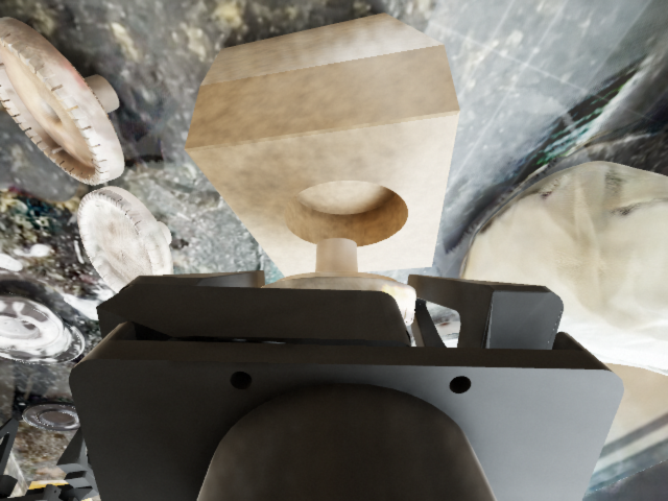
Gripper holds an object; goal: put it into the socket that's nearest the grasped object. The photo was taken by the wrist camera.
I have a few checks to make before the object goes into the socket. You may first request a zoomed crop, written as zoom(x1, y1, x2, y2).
zoom(220, 100, 500, 380)
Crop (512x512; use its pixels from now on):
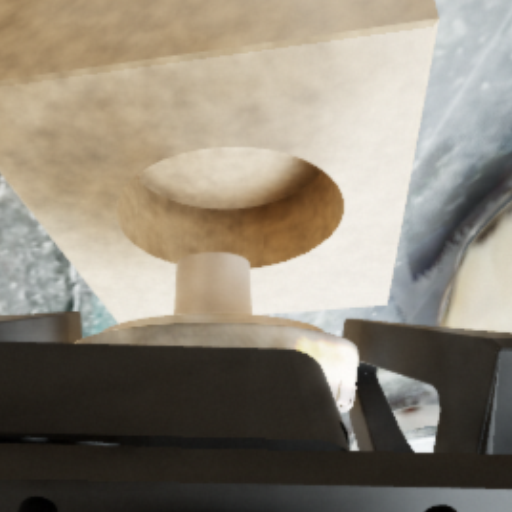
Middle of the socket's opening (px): (229, 218)
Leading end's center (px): (212, 263)
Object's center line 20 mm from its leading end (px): (213, 338)
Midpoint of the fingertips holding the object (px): (212, 338)
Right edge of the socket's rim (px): (343, 216)
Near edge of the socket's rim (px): (230, 146)
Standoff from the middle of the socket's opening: 13.4 mm
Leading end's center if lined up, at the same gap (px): (230, 262)
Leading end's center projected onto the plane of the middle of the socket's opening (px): (212, 219)
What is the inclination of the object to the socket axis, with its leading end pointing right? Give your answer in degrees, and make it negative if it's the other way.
1
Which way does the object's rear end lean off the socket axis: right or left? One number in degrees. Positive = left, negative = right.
1
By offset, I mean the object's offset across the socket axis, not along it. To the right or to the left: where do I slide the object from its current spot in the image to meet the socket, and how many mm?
To the right, 4.6 mm
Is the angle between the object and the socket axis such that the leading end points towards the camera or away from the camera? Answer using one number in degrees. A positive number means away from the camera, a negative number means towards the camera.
-9
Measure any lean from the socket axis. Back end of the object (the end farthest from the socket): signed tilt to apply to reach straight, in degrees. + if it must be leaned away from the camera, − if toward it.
-9°
